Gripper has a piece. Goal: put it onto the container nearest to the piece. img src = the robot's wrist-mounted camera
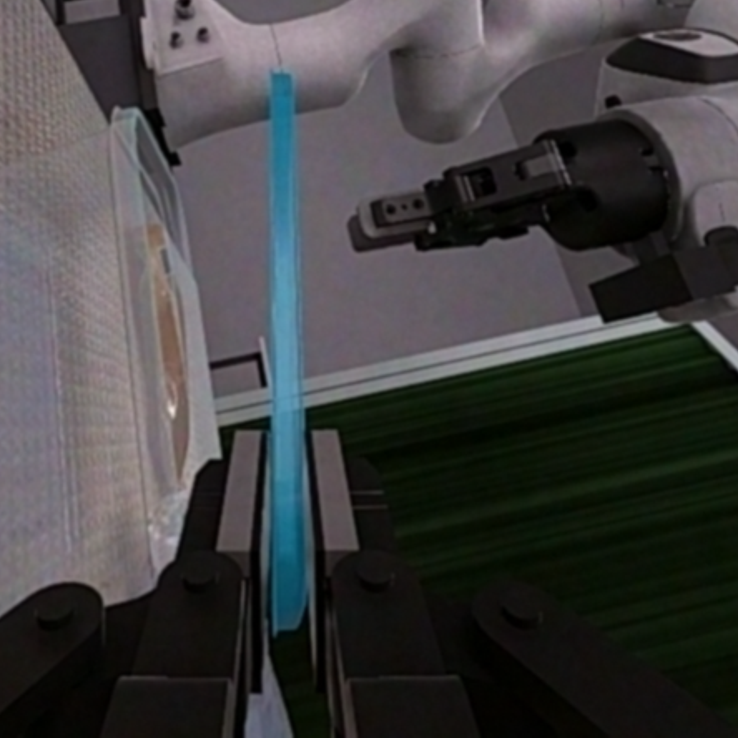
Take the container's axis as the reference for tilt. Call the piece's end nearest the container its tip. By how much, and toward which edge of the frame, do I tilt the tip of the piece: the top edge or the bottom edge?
11° toward the bottom edge
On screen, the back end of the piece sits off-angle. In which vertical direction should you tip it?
Up
